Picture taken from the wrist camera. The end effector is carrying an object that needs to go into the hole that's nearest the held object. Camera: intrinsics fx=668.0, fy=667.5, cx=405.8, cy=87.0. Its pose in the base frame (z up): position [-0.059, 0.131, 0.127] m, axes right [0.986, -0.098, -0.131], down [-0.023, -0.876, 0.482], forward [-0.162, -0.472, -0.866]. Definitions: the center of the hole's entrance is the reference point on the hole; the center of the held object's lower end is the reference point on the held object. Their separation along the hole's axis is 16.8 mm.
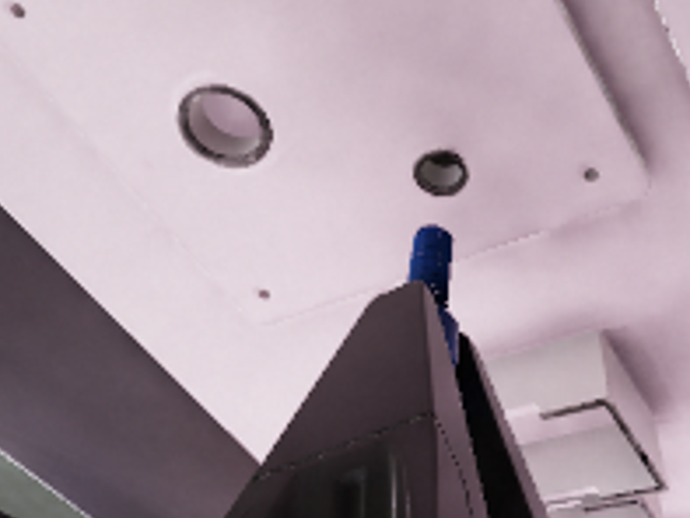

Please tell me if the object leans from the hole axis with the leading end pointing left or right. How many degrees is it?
Left, 1.0°
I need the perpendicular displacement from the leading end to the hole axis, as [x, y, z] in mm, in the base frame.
[0.2, 3.7, 0.0]
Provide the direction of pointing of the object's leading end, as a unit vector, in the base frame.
[0.01, 0.12, -0.99]
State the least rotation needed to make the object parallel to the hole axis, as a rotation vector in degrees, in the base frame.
[-7, 0, 0]
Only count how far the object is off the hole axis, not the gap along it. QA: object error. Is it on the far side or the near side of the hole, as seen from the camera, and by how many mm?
Far side, 3.7 mm
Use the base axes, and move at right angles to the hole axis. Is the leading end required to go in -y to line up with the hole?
No
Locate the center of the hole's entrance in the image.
(440, 173)
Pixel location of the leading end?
(433, 237)
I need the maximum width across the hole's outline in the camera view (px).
40 px
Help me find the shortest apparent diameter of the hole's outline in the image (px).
32 px
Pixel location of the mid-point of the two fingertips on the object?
(413, 316)
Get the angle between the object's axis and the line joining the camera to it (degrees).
48.5°
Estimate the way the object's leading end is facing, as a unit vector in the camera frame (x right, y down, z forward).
[0.12, -0.58, 0.81]
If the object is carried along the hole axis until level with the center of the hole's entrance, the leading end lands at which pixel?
(440, 187)
